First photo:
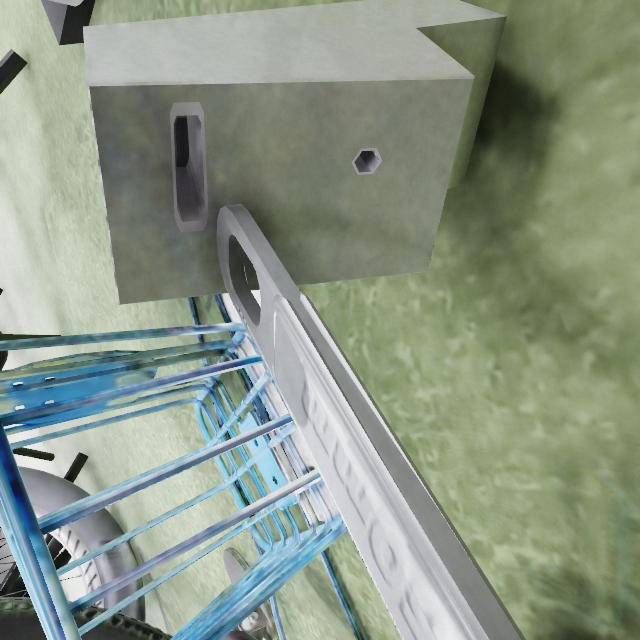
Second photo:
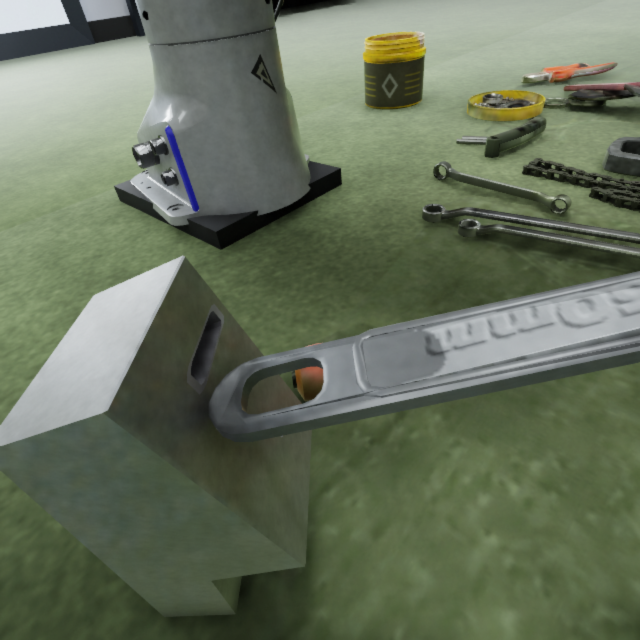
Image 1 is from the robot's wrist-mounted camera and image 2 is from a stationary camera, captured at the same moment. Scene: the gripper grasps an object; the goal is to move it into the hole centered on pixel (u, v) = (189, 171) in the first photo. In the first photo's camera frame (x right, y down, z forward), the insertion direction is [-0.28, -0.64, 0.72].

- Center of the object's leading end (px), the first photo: (224, 231)
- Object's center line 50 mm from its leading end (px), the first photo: (304, 372)
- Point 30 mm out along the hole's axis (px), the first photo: (211, 248)
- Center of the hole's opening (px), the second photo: (207, 345)
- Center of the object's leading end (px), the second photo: (212, 405)
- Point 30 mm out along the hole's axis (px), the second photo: (304, 310)
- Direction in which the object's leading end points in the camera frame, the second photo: [-0.95, 0.23, 0.21]
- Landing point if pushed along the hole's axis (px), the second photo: (210, 406)
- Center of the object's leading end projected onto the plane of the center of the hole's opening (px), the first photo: (223, 230)

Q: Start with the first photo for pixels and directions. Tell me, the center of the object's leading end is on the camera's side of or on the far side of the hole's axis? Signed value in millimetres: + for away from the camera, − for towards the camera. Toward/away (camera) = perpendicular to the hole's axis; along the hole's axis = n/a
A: +17.1

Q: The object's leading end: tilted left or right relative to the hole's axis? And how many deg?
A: Left, 7°

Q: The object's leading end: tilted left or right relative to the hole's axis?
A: Left

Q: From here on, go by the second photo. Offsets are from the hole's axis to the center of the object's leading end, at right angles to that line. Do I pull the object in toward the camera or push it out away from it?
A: Push it out away from the camera, 7.4 mm.

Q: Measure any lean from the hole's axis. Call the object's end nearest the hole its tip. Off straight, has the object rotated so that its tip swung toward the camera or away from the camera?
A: Toward the camera

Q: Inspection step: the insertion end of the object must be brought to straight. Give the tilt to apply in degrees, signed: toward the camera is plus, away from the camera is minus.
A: -5°
